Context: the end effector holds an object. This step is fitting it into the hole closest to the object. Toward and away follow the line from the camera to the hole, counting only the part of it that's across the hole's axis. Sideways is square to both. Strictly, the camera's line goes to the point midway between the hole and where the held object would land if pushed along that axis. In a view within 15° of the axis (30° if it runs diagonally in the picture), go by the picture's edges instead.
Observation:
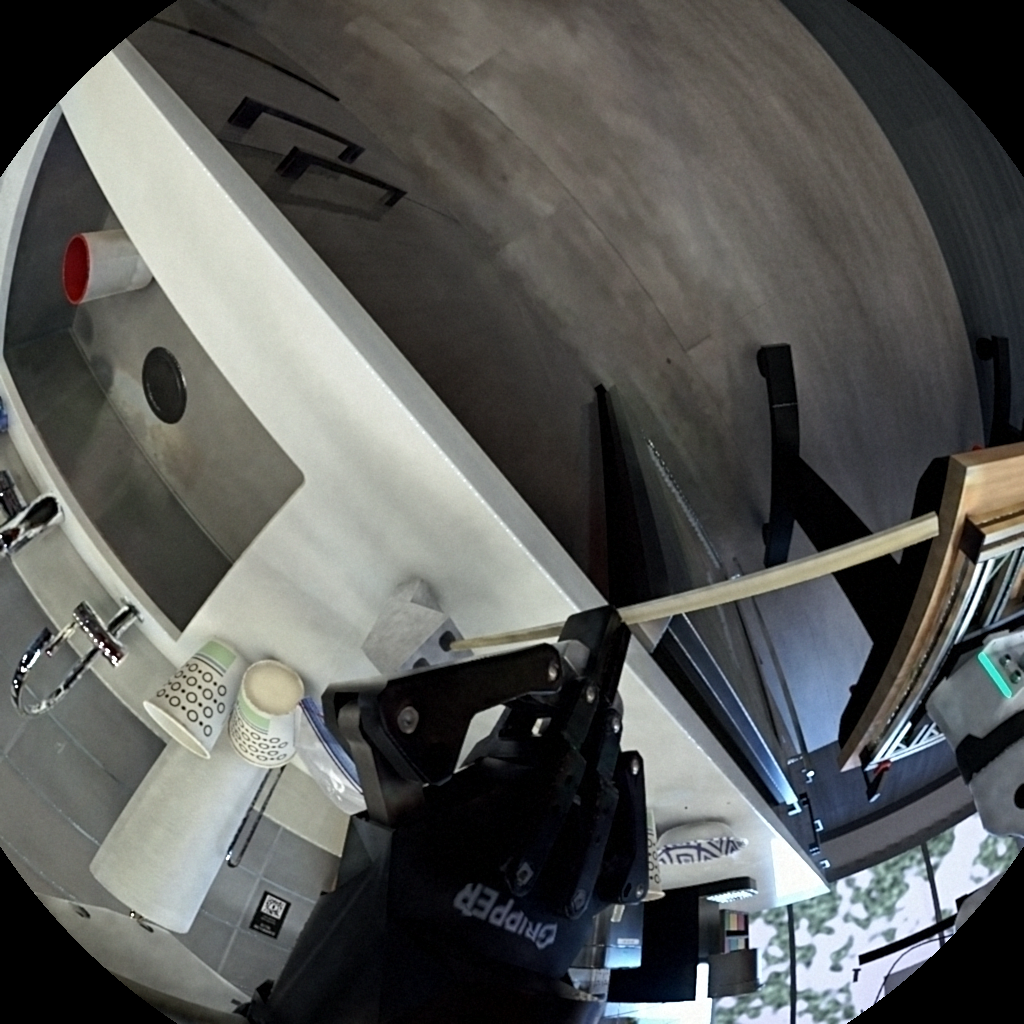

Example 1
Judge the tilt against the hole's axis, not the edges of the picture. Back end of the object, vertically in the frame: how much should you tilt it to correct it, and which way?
18°, down
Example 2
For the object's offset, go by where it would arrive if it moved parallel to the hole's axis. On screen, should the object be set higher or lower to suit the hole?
higher
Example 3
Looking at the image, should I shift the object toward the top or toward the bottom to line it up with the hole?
Shift it toward the top of the image.
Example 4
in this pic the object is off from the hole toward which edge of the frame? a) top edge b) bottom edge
b
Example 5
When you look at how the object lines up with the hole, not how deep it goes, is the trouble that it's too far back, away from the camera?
Yes
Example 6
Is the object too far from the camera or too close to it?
Too far from the camera, by 3 mm.
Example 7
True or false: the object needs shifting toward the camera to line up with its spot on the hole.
True
